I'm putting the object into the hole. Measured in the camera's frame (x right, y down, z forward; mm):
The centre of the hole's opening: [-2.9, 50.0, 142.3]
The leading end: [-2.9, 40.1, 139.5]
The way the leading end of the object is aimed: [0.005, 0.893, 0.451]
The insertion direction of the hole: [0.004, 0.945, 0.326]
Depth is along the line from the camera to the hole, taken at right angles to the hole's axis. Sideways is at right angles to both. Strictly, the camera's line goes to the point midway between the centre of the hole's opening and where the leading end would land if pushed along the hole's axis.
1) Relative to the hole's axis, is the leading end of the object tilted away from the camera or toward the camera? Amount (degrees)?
away, 8°
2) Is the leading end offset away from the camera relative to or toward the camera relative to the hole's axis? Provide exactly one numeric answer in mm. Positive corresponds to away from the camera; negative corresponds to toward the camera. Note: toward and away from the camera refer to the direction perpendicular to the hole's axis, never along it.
0.6
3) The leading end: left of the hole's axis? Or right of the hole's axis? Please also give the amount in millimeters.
right, 0.1 mm
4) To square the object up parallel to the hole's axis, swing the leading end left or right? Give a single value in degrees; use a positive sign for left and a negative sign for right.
0
